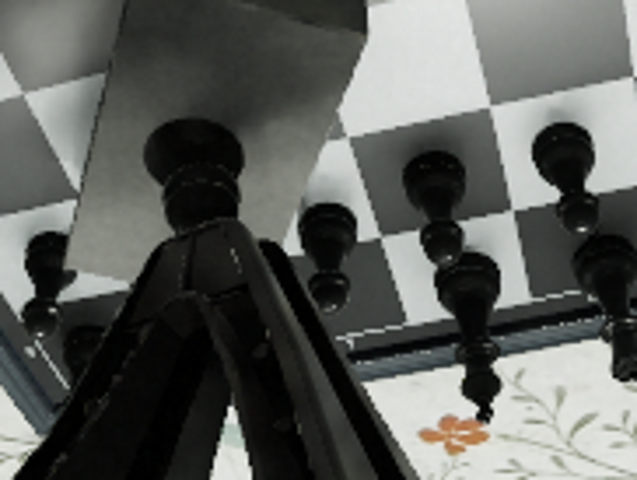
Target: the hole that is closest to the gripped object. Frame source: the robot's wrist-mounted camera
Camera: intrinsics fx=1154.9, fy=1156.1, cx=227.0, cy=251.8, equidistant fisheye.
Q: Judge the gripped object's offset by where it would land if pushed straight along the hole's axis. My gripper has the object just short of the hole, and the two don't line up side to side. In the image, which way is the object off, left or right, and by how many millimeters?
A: Right, 1.7 mm
